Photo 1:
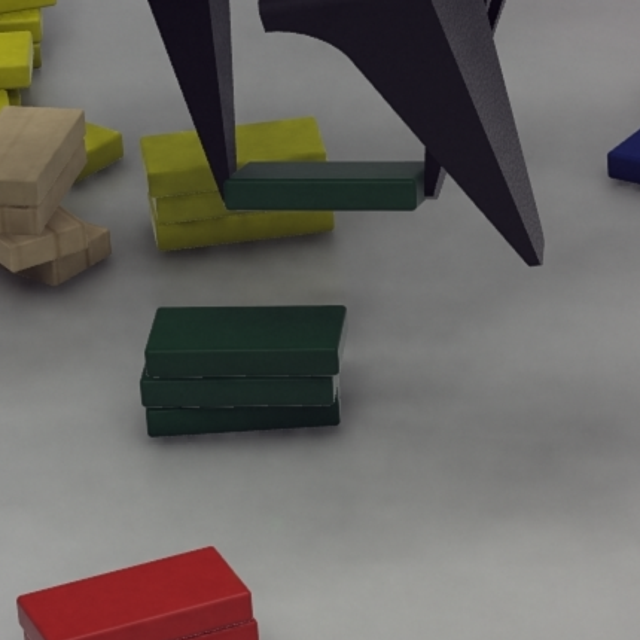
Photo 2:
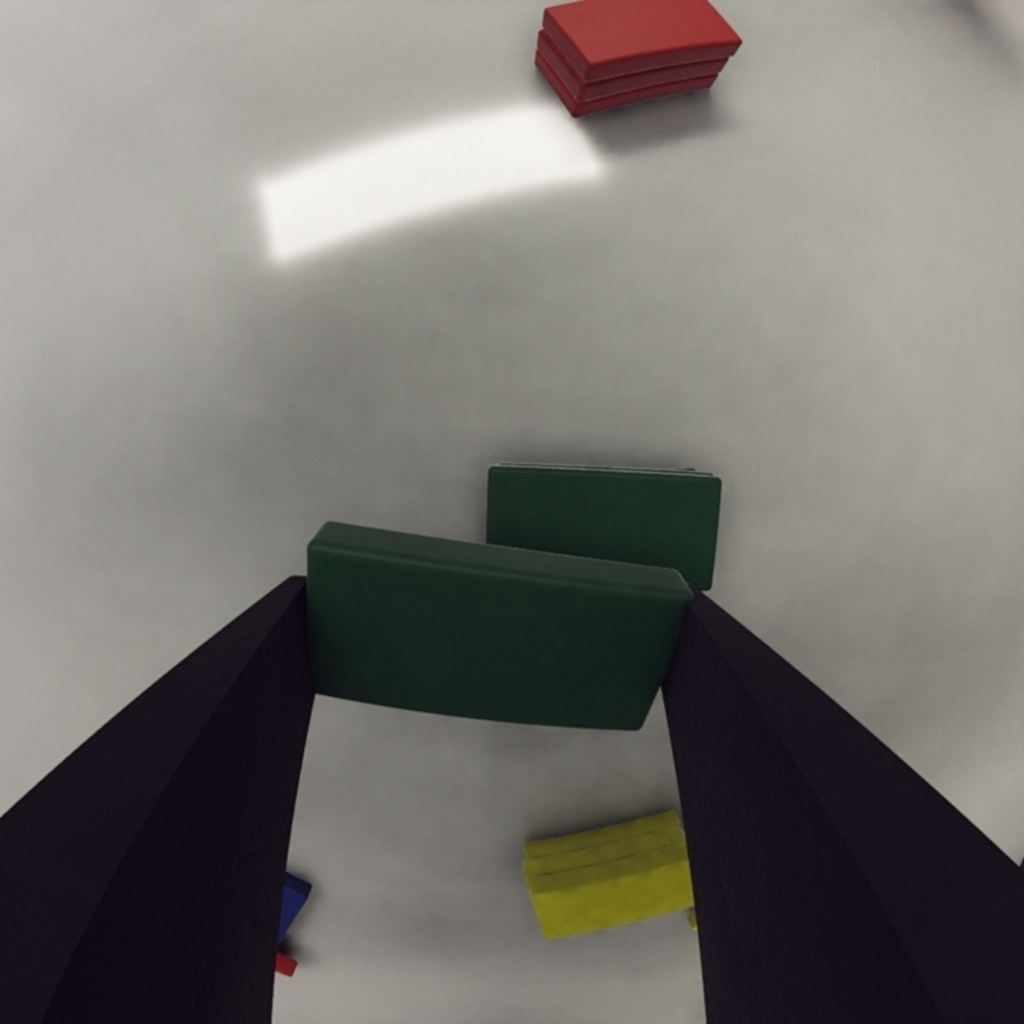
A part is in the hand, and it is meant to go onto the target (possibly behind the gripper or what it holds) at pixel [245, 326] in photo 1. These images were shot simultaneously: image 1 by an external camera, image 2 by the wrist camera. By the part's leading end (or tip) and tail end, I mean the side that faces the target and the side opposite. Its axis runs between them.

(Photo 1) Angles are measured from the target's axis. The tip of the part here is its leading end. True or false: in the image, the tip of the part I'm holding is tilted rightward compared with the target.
False

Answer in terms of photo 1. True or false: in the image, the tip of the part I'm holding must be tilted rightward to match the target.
True

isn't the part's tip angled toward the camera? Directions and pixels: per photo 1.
yes

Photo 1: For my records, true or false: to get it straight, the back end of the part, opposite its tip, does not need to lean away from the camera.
True

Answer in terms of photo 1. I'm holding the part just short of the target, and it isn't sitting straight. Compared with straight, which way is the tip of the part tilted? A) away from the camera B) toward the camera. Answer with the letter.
B

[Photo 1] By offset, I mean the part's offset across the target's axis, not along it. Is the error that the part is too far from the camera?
Yes

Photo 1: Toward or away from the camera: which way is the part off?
Away from the camera

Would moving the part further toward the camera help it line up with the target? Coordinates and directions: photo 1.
Yes

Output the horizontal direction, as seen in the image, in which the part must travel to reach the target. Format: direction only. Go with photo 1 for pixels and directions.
left
